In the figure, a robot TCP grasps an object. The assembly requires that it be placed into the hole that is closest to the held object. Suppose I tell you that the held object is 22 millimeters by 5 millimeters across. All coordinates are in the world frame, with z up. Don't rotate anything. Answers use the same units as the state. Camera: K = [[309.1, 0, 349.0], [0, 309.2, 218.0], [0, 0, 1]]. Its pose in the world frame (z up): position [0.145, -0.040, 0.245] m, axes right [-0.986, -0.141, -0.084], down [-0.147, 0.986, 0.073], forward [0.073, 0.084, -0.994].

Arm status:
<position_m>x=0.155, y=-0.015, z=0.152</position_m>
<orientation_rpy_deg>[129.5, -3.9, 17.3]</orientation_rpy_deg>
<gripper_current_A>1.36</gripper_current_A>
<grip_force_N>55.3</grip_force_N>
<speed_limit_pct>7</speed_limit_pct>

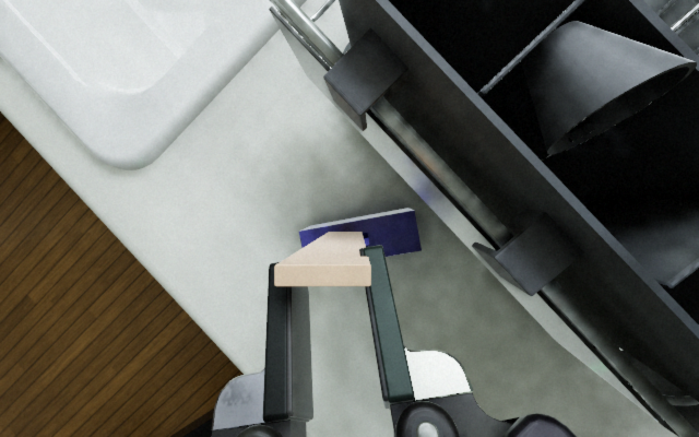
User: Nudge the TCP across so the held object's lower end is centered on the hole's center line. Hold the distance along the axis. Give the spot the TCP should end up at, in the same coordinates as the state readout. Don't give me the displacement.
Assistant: x=0.152, y=-0.011, z=0.152
